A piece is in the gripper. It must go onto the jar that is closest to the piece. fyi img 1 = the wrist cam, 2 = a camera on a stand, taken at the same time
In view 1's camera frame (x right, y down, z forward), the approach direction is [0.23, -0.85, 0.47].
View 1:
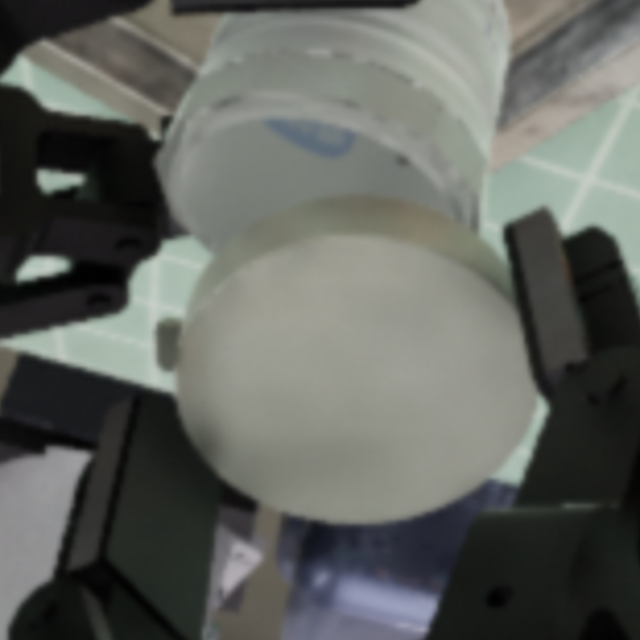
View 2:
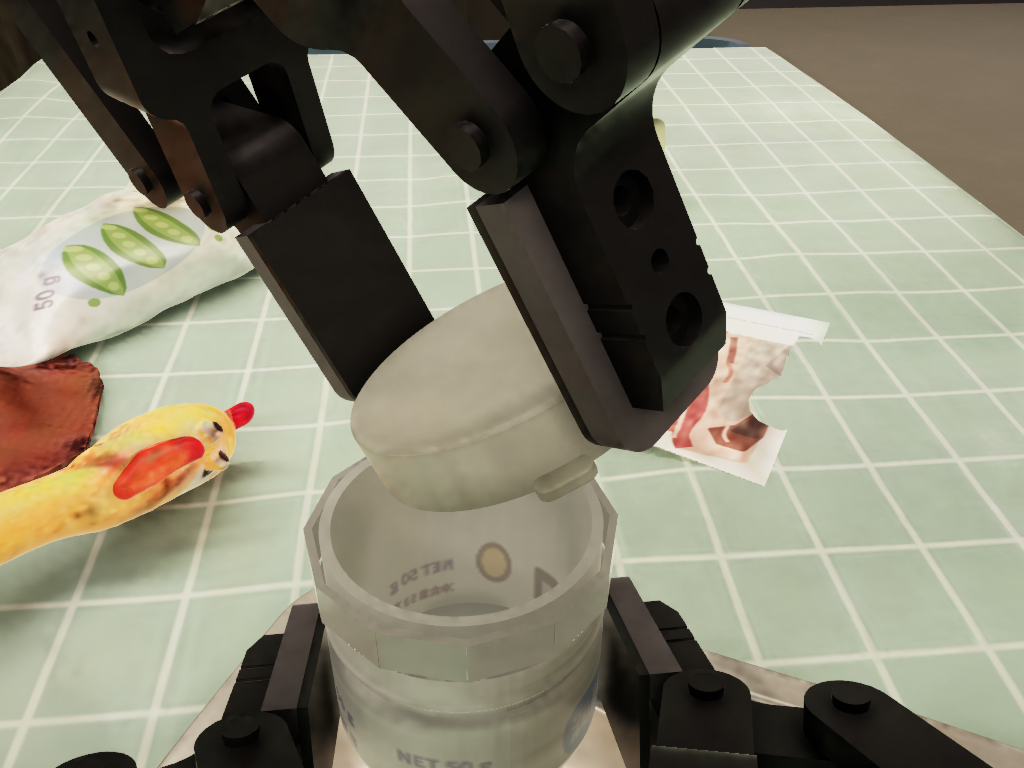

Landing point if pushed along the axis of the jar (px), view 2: [527, 473]
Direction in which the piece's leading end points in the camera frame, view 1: [0.00, -0.61, 0.79]
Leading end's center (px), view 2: [528, 407]

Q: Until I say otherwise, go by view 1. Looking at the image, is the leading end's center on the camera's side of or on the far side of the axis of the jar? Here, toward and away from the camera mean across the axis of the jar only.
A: Far side

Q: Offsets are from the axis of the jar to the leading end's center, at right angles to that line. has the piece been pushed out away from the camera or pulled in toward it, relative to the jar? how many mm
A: pushed out away from the camera, 11.4 mm
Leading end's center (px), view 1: [343, 347]
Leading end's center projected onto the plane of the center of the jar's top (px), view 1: [363, 273]
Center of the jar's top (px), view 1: [314, 216]
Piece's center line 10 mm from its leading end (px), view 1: [343, 388]
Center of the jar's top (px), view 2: [462, 514]

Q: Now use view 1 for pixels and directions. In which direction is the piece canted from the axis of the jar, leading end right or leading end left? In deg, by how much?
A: Left, 8°

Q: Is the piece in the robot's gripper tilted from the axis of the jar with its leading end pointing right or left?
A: Left
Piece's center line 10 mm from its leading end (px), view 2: [502, 357]

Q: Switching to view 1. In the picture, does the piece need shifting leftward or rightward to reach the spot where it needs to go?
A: It needs shifting leftward.

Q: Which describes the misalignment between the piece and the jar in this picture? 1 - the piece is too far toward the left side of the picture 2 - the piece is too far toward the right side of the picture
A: 2

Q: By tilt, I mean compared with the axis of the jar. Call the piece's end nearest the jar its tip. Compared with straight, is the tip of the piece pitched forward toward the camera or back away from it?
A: The tip is pitched back away from the camera.

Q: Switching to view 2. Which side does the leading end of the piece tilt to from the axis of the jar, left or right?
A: Right

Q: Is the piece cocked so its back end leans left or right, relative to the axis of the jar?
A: Left

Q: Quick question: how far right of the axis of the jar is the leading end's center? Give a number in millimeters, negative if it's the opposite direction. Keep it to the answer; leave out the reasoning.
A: 10.8
